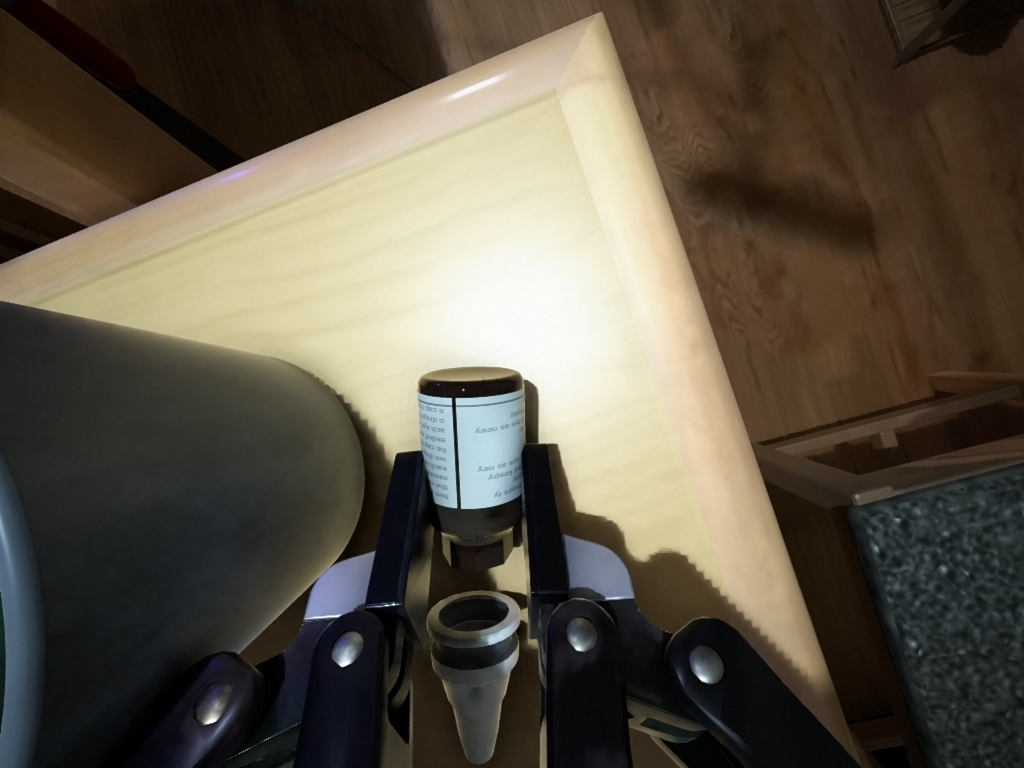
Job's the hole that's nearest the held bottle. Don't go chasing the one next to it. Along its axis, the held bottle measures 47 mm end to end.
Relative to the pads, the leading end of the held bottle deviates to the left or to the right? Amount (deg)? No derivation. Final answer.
Left, 1°
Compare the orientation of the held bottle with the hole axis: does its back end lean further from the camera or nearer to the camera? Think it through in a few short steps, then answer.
If it were straight, the held bottle would be seen about 70° from end-on
It's seen about 59° from end-on
Its back end leans 70 - 59 = 11° nearer to the camera, so its leading end points further from the camera
=> Nearer
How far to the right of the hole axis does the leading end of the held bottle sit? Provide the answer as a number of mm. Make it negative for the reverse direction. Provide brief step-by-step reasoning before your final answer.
Leading end at [478, 551], hole at [473, 611]
Gap along the axis ≈ 17.0 mm
Pushed straight in, it lands at [480, 616]
Its miss has a component of 6.9 px to the right
Scale that way ≈ 3.81 px/mm
Offset = 6.9 / 3.81 = 1.8 mm
=> +1.8
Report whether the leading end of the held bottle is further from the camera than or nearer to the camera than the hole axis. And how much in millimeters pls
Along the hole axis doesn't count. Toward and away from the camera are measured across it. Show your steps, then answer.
Leading end at [478, 551], hole at [473, 611]
Gap along the axis ≈ 17.0 mm
Pushed straight in, it lands at [480, 616]
Its miss has a component of 5.3 px nearer to the camera
Scale that way ≈ 1.96 px/mm
Offset = 5.3 / 1.96 = 2.7 mm
=> Nearer, 2.7 mm
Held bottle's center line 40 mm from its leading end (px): [471, 402]
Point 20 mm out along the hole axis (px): [470, 536]
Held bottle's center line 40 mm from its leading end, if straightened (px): [471, 398]
